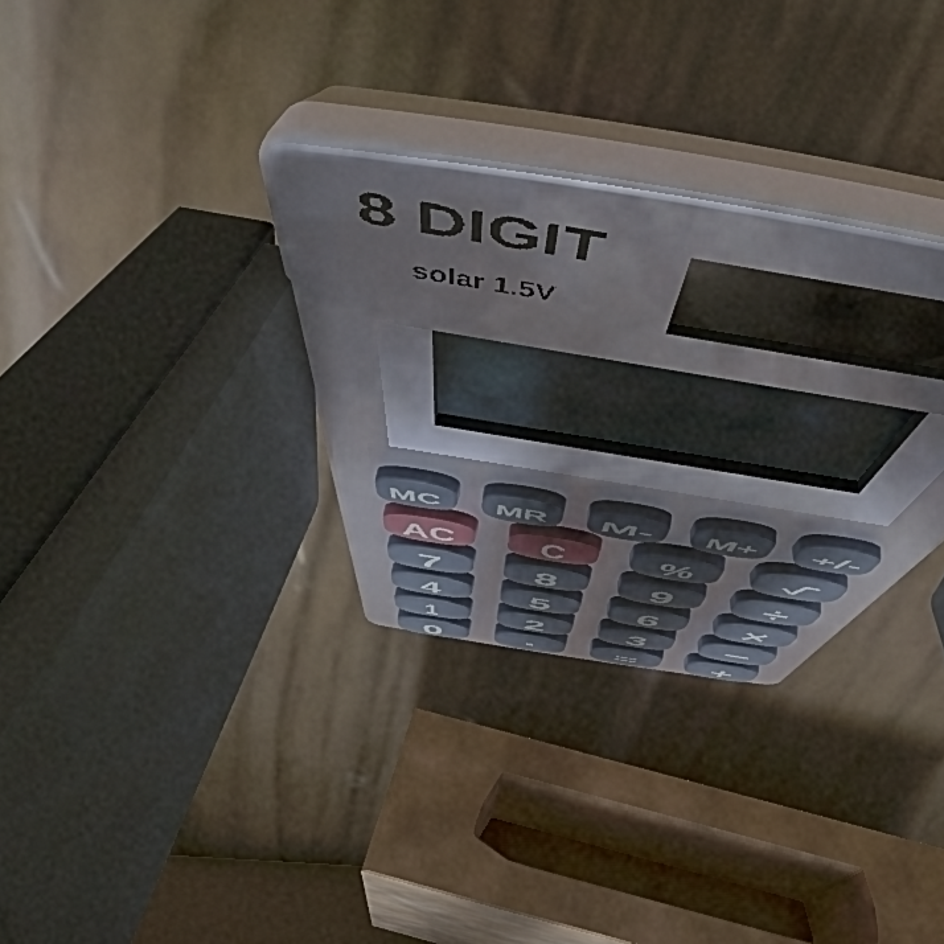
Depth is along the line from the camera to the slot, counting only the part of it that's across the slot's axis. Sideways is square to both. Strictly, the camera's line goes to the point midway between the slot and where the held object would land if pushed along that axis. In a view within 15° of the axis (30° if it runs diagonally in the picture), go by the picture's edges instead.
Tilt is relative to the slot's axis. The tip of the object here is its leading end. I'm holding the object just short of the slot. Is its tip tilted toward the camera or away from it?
Away from the camera.
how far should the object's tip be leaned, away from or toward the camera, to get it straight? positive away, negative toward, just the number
-5.2°
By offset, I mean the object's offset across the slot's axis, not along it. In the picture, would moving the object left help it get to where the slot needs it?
No
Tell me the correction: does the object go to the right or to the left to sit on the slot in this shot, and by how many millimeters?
To the right, 26 millimeters
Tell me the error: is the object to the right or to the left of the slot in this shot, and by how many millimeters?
To the left, 26 millimeters
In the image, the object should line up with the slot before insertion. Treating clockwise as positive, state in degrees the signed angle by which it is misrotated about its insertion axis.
-5.7°
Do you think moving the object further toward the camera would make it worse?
No
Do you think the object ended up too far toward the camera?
No
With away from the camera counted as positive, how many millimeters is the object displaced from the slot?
8 mm
